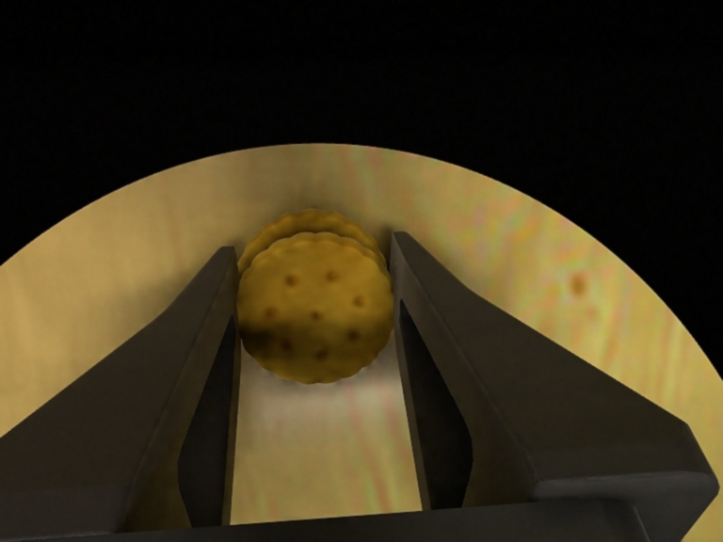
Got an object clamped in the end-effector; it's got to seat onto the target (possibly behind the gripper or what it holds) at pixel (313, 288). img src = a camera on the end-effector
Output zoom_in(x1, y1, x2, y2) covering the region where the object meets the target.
zoom_in(200, 130, 470, 400)
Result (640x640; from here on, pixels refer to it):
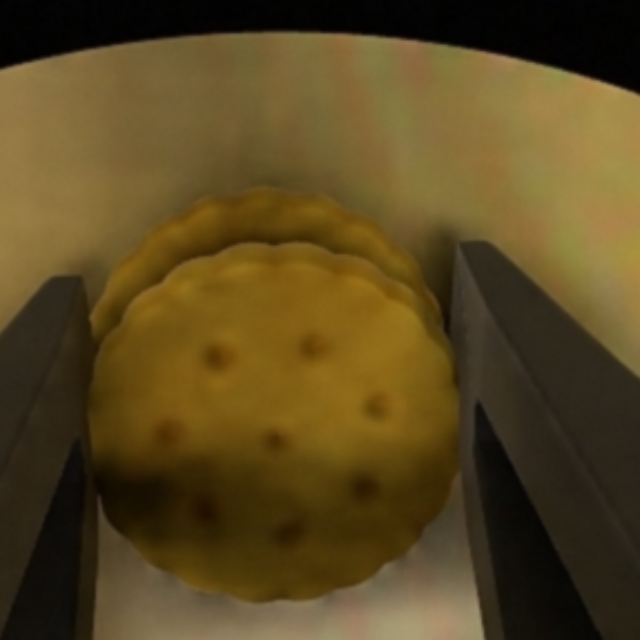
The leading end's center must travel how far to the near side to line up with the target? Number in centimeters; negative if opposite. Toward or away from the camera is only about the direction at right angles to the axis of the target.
+0.3
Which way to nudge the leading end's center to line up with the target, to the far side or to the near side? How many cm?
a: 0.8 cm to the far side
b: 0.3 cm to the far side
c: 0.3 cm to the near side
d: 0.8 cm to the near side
c
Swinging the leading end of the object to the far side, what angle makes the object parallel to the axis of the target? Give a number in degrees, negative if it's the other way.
+6
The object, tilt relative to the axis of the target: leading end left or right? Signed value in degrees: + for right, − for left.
0
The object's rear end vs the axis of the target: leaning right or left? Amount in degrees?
0°
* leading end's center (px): x=276, y=414
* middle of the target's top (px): x=269, y=375
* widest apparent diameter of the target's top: 364 px
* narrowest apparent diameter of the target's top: 339 px
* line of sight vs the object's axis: 25°
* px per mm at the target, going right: 10.7
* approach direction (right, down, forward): [-0.10, -0.27, 0.96]
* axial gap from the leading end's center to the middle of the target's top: 0.4 cm
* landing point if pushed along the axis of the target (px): x=274, y=401
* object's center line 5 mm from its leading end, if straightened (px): x=278, y=432
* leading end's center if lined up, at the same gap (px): x=270, y=387
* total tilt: 6°
